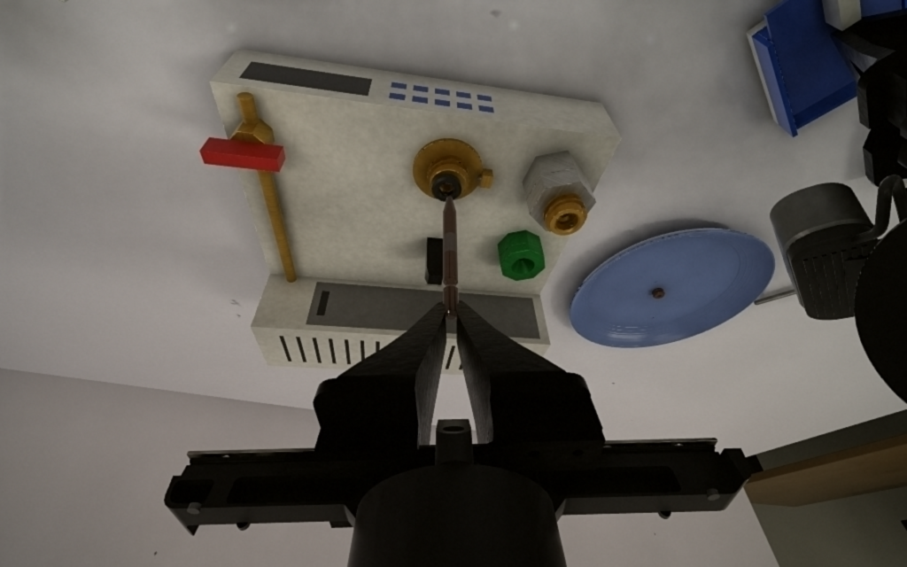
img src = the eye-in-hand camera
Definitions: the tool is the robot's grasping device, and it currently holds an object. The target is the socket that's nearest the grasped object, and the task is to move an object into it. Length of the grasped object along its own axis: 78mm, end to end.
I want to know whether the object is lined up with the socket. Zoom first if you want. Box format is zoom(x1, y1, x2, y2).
zoom(410, 150, 510, 250)
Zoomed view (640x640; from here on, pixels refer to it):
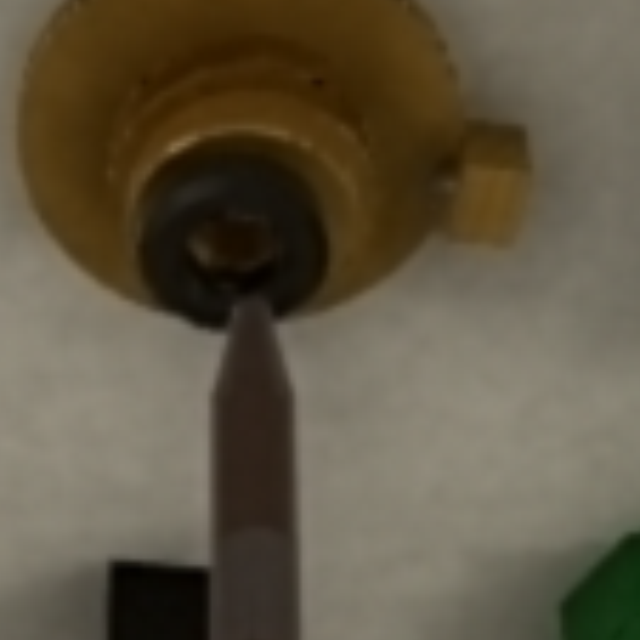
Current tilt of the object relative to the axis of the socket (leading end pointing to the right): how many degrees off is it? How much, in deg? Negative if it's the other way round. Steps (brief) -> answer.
Leading end at [252, 310]
30 mm back along its center line: [255, 570]
If it were straight, that would be at [258, 534]
The difference has a component of 4.2 px to the left
At about 11.82 px/mm, that's 4.2 / 11.82 = 0.4 mm
Its tail end leans asin(0.4 / 30) = 1° that way, so its leading end points to the right
Final answer: 1
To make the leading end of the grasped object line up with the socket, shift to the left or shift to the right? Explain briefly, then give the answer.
Leading end at [252, 310], socket at [234, 264]
Gap along the axis ≈ 6.5 mm
Pushed straight in, it lands at [250, 266]
Its miss has a component of 16.4 px to the right
Scale that way ≈ 10.72 px/mm
Offset = 16.4 / 10.72 = 1.5 mm
Final answer: left
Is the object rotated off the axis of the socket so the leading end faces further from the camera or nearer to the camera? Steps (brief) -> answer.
Leading end at [252, 310]
30 mm back along its center line: [255, 570]
If it were straight, that would be at [258, 534]
The difference has a component of 39.1 px further from the camera
At about 8.67 px/mm, that's 39.1 / 8.67 = 4.5 mm
Its tail end leans asin(4.5 / 30) = 9° that way, so its leading end points nearer to the camera
Final answer: nearer
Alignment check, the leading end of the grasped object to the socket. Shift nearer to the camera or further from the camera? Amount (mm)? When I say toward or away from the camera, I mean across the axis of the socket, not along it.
0.3 mm nearer
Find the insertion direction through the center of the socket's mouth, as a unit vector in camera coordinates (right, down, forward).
[-0.03, -0.77, 0.64]
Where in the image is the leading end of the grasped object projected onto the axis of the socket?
[235, 307]
